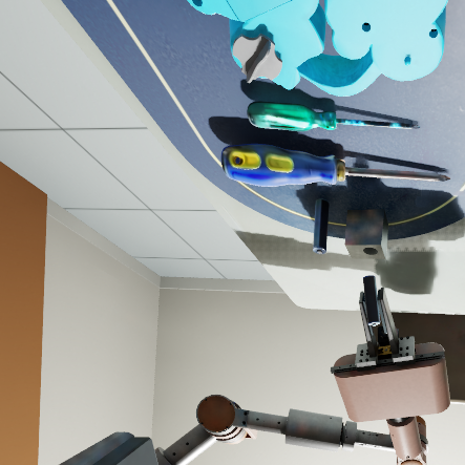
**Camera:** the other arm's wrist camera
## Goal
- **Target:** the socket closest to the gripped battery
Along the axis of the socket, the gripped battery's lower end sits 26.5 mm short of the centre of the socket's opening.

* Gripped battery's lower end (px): x=369, y=277
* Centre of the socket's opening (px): x=370, y=251
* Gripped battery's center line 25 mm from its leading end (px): x=371, y=301
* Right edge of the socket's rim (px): x=377, y=252
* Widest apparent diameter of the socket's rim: 15 px
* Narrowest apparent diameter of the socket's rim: 7 px
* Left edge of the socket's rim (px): x=363, y=250
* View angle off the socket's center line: 64.2°
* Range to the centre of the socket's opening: 51.9 cm
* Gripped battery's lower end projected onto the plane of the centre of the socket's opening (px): x=371, y=251

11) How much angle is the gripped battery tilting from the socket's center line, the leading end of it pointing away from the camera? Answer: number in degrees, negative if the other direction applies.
-6.4

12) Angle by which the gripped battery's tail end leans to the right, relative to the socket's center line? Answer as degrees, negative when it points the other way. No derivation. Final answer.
12.0

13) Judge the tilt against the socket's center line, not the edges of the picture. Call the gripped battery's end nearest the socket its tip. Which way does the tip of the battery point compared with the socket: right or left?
Left

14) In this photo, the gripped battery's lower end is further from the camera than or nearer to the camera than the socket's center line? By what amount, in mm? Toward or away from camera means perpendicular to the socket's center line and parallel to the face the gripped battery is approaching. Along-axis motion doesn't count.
Can't tell exactly from this view: somewhere between 2 mm nearer and 8 mm further. A closer look or another angle would help.
